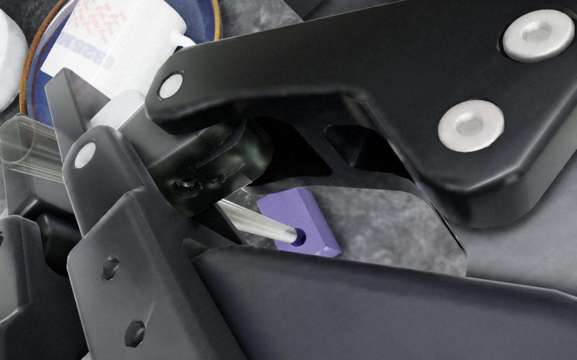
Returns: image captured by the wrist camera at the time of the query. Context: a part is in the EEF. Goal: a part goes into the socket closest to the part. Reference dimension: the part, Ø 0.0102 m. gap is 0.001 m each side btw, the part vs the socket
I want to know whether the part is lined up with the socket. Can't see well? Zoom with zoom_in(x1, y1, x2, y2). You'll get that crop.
zoom_in(260, 200, 360, 300)
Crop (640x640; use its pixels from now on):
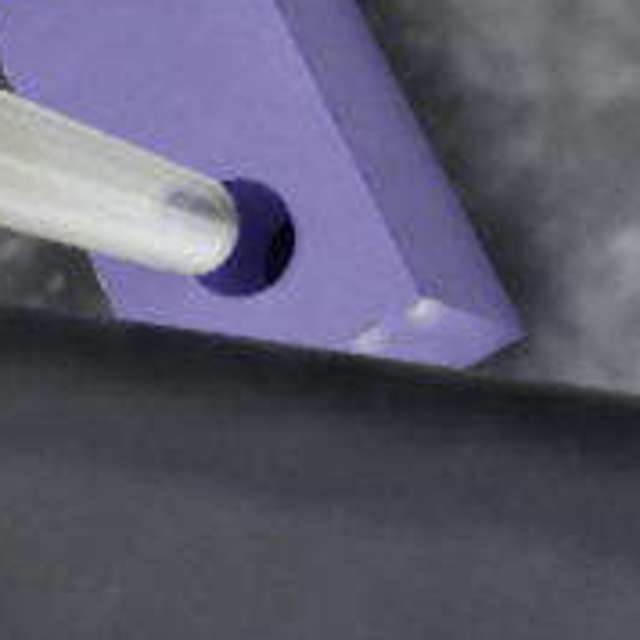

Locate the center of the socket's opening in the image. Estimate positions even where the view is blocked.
(238, 237)

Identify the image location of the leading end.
(190, 224)

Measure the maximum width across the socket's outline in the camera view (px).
120 px

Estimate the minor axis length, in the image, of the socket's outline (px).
111 px

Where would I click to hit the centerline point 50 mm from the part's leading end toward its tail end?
(48, 176)

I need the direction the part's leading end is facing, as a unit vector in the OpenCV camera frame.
[0.24, 0.21, 0.95]

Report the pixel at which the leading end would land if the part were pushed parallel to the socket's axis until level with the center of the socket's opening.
(195, 226)

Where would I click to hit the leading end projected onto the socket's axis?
(234, 236)

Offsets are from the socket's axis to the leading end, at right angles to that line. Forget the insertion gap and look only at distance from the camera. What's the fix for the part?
Move it toward the camera.

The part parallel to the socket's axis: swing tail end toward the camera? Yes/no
no
